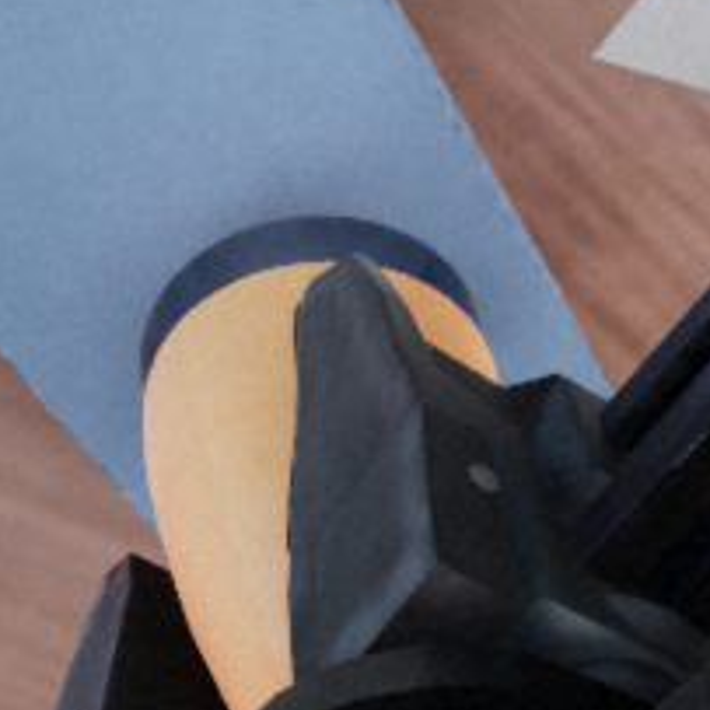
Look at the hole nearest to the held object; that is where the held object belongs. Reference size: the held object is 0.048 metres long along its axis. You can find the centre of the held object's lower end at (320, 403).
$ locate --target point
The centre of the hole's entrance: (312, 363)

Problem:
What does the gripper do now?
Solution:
Move the held object 3.7 mm away from the camera. Then guide it straight in.

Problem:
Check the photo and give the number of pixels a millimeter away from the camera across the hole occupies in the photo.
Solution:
7.3

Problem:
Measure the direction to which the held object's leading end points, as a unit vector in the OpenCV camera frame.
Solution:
[-0.10, -0.51, 0.86]

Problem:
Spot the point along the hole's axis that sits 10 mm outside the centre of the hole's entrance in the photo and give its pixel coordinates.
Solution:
(323, 416)

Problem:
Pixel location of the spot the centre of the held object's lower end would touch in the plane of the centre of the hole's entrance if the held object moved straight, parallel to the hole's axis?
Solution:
(307, 336)
